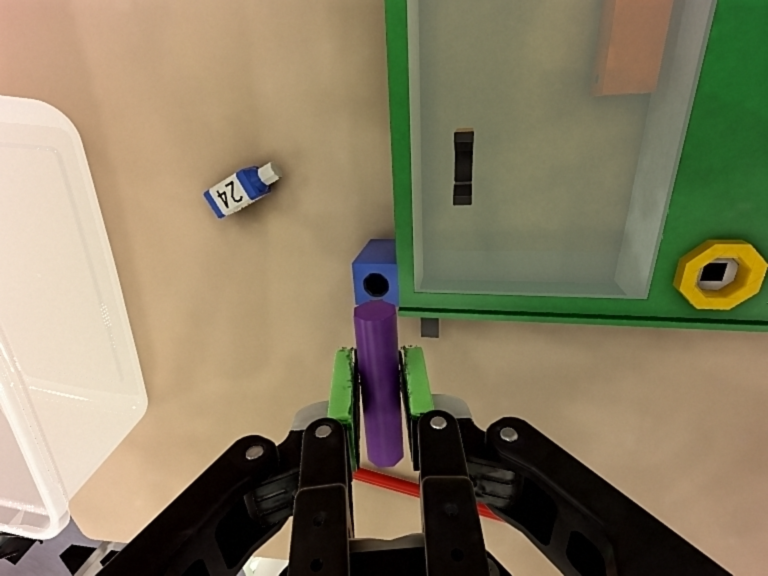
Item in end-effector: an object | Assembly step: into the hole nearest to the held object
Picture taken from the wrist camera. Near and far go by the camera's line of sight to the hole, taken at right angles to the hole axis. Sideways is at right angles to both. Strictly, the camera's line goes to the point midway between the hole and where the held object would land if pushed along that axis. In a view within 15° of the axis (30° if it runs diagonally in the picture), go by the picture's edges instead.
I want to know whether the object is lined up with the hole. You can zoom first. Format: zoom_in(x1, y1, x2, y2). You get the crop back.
zoom_in(330, 240, 430, 340)
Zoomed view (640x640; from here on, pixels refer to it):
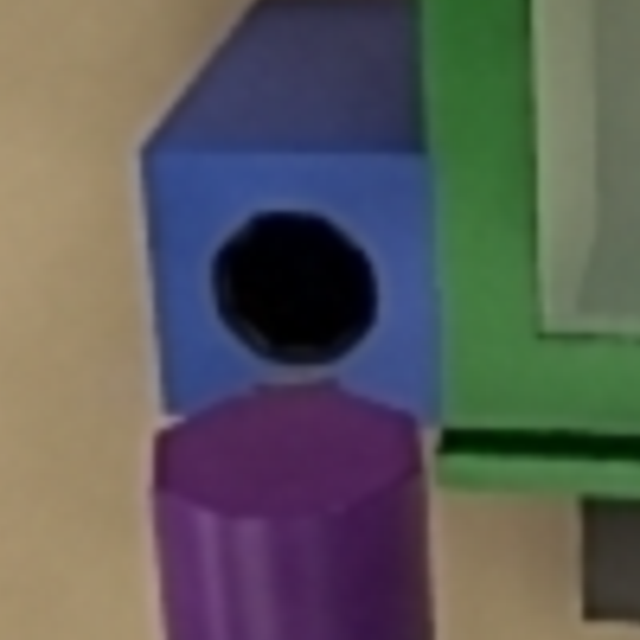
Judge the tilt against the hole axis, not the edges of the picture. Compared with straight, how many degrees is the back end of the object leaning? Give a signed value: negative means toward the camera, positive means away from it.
-6°
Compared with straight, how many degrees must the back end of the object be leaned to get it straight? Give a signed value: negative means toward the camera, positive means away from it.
+6°
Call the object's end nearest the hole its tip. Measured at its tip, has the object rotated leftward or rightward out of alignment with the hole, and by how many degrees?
Leftward, 12°
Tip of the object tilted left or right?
Left
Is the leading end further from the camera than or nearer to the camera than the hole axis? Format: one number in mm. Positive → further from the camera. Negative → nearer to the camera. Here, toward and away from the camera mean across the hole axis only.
1
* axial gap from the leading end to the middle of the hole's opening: 18 mm
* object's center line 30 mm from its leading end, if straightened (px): (215, 580)
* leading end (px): (297, 408)
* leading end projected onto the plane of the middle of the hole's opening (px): (339, 322)
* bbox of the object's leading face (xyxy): [255, 369, 340, 446]
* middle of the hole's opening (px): (294, 289)
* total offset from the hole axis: 5 mm
